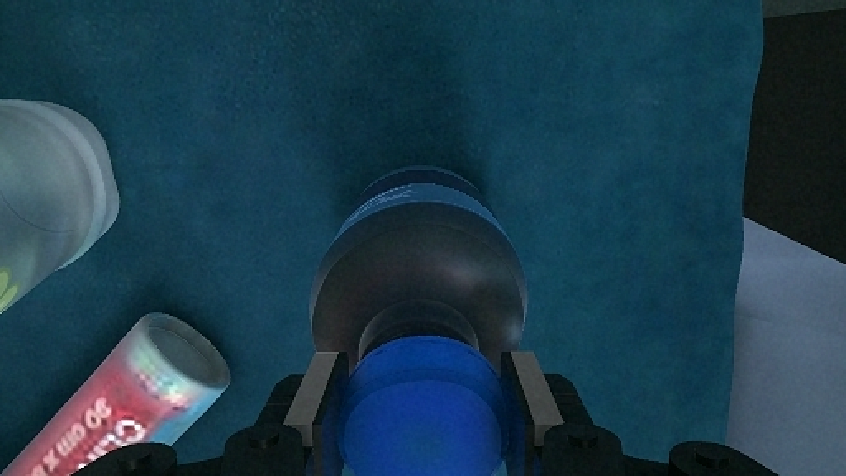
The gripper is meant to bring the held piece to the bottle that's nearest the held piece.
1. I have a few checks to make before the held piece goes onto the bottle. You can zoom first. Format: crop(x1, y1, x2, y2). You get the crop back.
crop(270, 196, 550, 476)
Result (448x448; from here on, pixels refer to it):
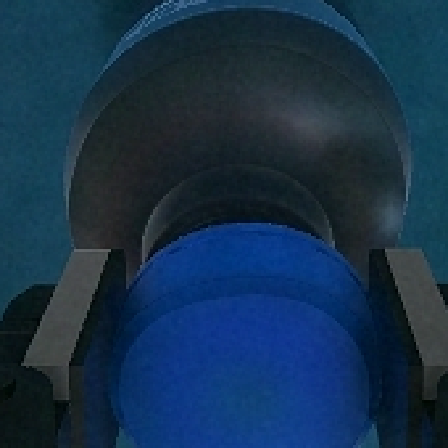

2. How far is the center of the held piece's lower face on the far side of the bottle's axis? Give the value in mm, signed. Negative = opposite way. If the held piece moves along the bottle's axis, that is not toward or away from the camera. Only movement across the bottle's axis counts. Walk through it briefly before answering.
Leading end at [246, 330], bottle at [239, 297]
Gap along the axis ≈ 5.2 mm
Pushed straight on, it lands at [245, 312]
Its miss has a component of 15.1 px further from the camera
Scale that way ≈ 6.61 px/mm
Offset = 15.1 / 6.61 = 2.3 mm
So: 2.3

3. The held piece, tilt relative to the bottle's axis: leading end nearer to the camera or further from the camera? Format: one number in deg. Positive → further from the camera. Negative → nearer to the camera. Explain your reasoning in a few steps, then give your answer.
Leading end at [246, 330]
10 mm back along its center line: [247, 372]
If it were straight, that would be at [248, 368]
The difference has a component of 4.7 px further from the camera
At about 7.16 px/mm, that's 4.7 / 7.16 = 0.7 mm
Its back end leans asin(0.7 / 10) = 4° that way, so its leading end points nearer to the camera
So: -4

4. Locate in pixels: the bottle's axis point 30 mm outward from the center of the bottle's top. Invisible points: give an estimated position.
[243, 417]

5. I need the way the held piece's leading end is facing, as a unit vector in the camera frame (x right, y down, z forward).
[-0.01, -0.31, 0.95]
